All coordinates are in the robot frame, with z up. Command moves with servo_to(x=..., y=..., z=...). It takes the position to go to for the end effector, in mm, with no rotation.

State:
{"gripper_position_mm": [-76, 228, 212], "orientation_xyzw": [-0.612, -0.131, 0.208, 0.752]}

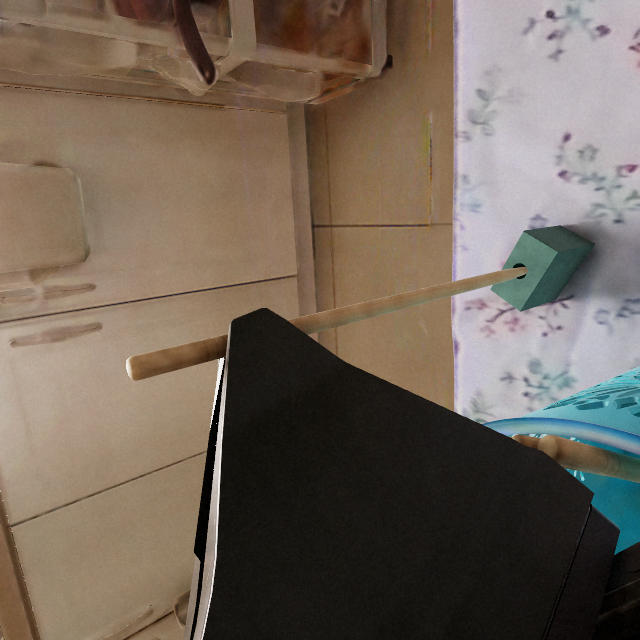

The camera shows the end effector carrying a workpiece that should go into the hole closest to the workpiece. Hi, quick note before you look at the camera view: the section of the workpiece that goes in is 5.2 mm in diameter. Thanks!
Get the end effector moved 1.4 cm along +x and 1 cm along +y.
servo_to(x=-62, y=238, z=212)
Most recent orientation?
[-0.612, -0.131, 0.208, 0.752]
